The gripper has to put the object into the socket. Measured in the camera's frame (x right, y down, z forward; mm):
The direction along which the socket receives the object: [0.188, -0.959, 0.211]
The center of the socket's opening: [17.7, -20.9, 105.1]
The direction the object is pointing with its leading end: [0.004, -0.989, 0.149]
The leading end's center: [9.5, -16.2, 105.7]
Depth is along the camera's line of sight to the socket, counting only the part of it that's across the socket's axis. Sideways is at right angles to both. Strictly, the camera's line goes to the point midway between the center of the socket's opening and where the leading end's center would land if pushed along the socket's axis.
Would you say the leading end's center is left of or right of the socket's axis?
left
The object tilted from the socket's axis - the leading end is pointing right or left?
left
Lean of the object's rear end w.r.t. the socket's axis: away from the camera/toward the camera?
away
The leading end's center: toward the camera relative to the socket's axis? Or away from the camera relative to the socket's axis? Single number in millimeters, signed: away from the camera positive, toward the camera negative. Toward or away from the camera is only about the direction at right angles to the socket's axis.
1
